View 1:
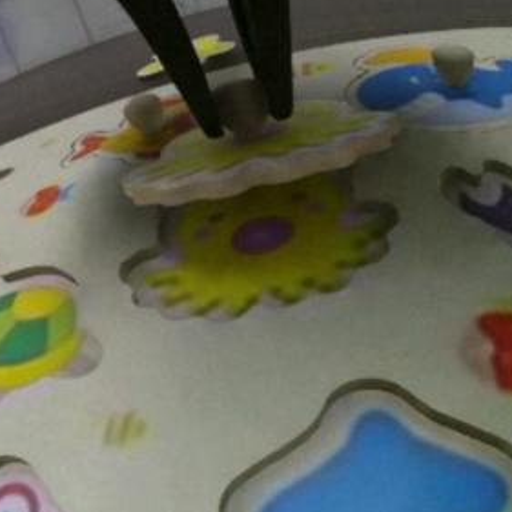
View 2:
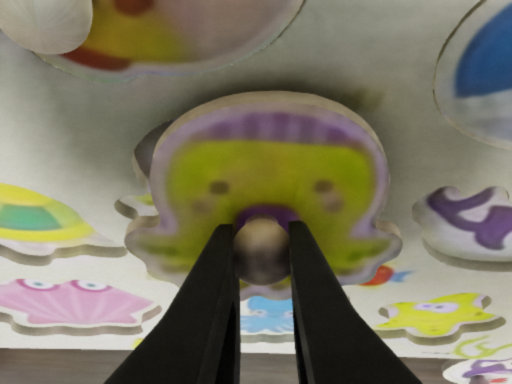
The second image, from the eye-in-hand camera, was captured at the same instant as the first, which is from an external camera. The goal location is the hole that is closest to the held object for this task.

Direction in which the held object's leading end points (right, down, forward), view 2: [-0.01, -0.68, 0.73]
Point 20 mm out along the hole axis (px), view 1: (228, 143)
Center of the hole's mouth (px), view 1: (253, 222)
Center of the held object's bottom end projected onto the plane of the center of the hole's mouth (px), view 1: (269, 189)
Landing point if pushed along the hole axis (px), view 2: (264, 169)
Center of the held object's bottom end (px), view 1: (258, 148)
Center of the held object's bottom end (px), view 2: (265, 213)
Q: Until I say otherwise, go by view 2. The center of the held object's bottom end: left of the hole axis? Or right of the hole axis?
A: Right
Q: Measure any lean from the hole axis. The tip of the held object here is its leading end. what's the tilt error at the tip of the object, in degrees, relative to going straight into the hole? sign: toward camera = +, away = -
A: -14.5°
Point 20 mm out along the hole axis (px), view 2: (241, 272)
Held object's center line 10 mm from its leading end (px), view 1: (245, 106)
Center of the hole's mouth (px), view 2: (241, 195)
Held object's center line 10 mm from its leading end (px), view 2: (266, 249)
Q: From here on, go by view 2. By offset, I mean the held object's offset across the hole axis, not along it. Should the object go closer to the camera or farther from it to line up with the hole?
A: Farther
